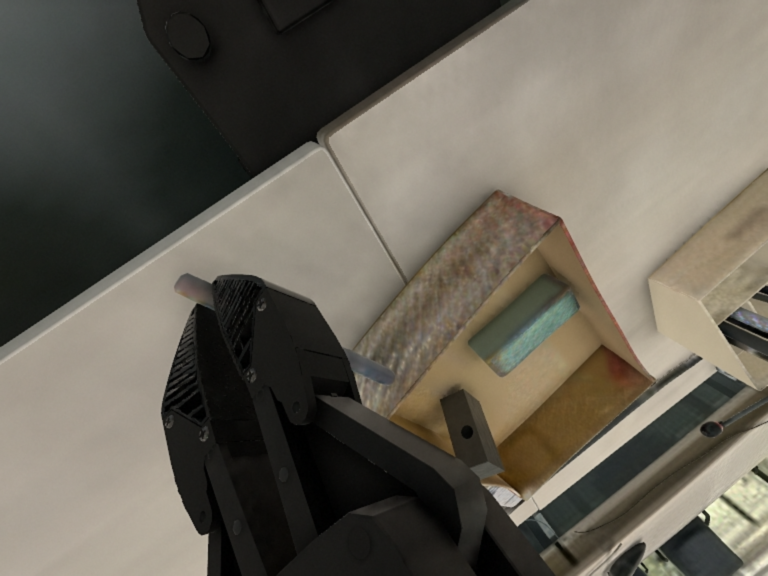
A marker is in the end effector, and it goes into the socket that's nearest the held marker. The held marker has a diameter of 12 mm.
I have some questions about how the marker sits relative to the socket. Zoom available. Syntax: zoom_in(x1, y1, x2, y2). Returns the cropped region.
zoom_in(300, 320, 500, 520)
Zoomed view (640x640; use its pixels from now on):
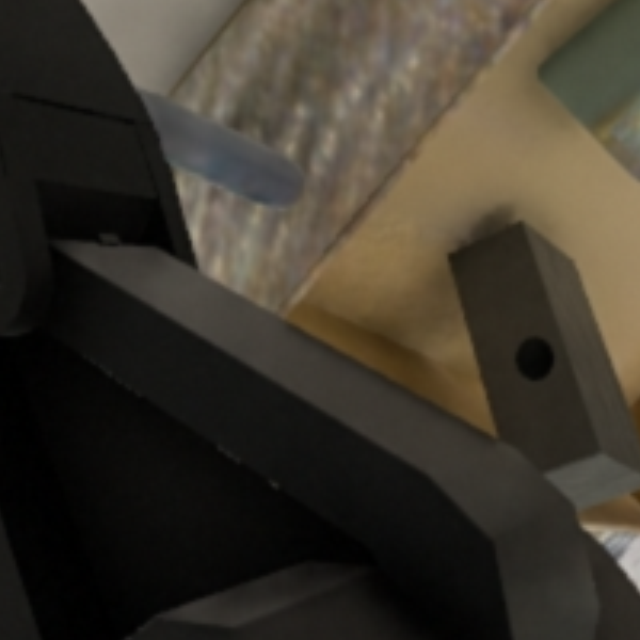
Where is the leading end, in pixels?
(289, 187)
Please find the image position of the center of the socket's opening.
(534, 358)
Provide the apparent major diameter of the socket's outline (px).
44 px
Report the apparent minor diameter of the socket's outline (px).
39 px
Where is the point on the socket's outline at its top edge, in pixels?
(531, 337)
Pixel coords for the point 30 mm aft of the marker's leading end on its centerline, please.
(192, 143)
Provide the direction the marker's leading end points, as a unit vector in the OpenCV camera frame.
[0.68, 0.46, 0.57]
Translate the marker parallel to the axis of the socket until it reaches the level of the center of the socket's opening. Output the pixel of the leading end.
(557, 359)
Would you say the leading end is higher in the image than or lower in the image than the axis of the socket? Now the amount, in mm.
Lower, 2 mm
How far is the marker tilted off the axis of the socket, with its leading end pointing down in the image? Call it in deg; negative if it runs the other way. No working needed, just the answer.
-2
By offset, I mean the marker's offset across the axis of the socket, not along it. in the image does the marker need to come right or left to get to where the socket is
left
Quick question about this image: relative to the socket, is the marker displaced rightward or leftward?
It's displaced rightward.
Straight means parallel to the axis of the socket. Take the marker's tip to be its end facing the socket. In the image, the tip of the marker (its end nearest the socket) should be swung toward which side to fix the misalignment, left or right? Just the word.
left
